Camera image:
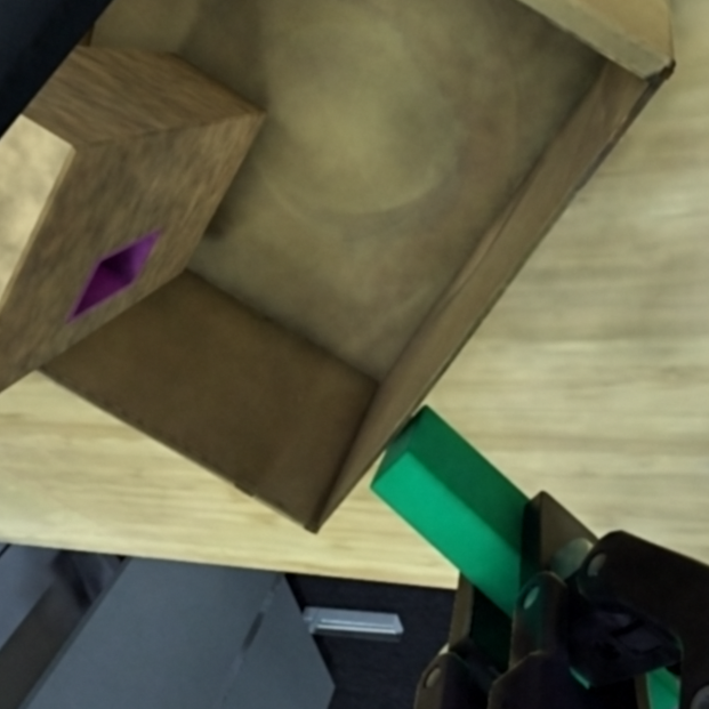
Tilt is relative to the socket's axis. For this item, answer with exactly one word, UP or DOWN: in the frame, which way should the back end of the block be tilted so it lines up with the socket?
UP
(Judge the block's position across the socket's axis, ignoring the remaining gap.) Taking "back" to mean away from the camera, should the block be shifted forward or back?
forward
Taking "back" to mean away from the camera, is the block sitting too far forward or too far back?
too far back
